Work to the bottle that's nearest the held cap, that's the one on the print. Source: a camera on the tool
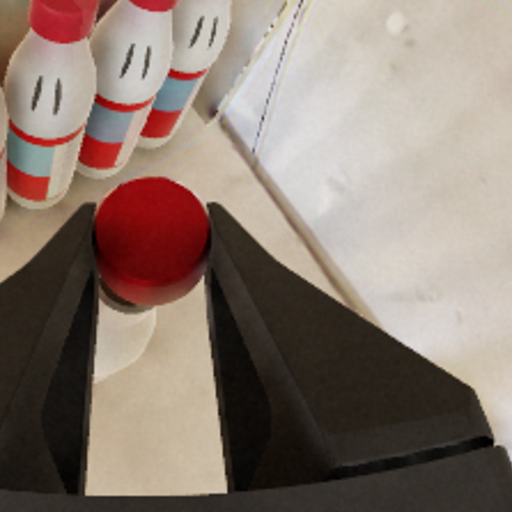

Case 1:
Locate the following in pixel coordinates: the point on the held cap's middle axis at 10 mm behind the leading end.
(151, 234)
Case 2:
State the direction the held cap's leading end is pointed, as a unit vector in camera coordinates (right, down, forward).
[-0.03, 0.52, 0.85]
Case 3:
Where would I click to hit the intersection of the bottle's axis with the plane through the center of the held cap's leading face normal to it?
(152, 245)
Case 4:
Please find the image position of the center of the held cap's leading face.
(151, 251)
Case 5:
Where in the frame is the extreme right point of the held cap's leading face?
(208, 252)
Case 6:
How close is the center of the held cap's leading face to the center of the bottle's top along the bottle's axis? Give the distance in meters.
0.0235 m
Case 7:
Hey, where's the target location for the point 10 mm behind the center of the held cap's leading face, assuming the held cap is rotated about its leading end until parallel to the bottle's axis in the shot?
(164, 235)
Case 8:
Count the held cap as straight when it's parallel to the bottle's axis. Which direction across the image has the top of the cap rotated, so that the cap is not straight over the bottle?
Left
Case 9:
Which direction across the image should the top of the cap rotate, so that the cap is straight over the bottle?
Right
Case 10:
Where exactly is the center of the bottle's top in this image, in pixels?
(129, 275)
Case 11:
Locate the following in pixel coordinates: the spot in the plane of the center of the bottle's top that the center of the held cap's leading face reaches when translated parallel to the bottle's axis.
(129, 280)
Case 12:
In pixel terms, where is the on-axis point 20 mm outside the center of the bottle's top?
(148, 250)
